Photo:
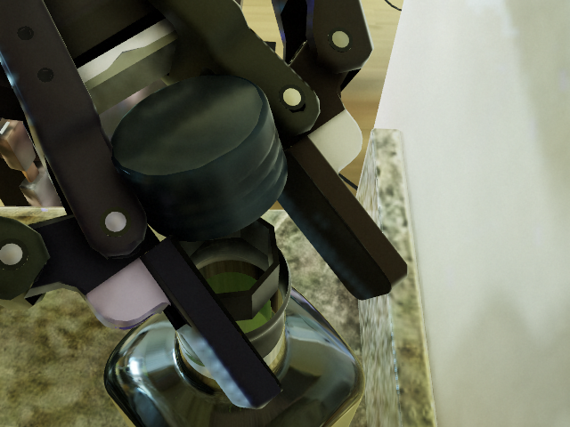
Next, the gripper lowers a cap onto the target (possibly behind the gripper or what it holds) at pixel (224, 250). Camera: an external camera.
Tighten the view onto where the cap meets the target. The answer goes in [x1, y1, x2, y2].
[120, 130, 380, 390]
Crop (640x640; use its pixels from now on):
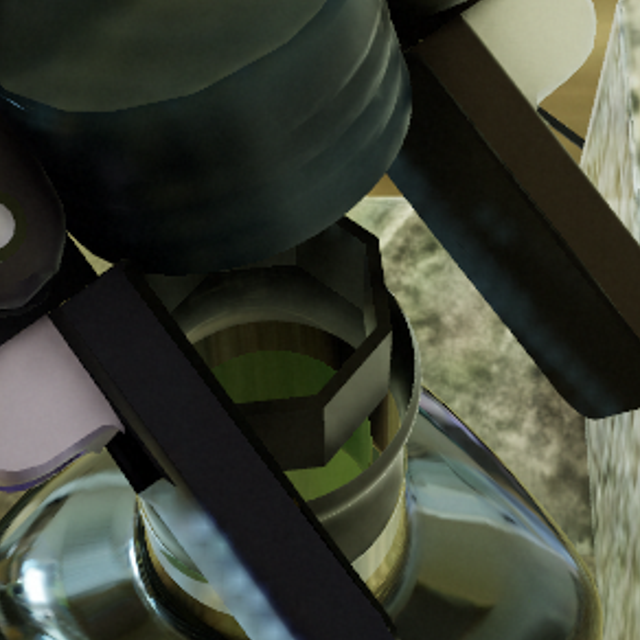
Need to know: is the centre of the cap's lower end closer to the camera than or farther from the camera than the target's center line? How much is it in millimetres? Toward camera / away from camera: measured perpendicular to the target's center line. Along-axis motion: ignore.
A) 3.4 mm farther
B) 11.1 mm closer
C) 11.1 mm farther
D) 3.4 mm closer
A
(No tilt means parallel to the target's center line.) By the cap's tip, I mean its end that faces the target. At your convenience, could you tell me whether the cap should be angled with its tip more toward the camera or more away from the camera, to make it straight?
Away
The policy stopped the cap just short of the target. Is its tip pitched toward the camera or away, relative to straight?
Its tip is pitched toward the camera.
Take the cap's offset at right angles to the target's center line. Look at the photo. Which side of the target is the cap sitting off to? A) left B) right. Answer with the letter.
A
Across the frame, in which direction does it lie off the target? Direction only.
left
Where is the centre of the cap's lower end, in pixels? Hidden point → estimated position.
(231, 136)
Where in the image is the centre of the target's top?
(257, 296)
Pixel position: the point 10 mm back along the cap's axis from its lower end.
(193, 48)
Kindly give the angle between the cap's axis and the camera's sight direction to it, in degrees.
51
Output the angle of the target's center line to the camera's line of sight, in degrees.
29
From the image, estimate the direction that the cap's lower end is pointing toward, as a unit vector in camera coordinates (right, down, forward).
[0.24, 0.69, 0.68]
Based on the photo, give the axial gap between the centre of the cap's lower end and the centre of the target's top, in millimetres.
22.8
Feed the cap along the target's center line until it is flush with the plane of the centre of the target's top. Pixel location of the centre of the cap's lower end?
(243, 267)
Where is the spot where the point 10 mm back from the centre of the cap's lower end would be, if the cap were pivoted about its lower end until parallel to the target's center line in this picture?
(224, 66)
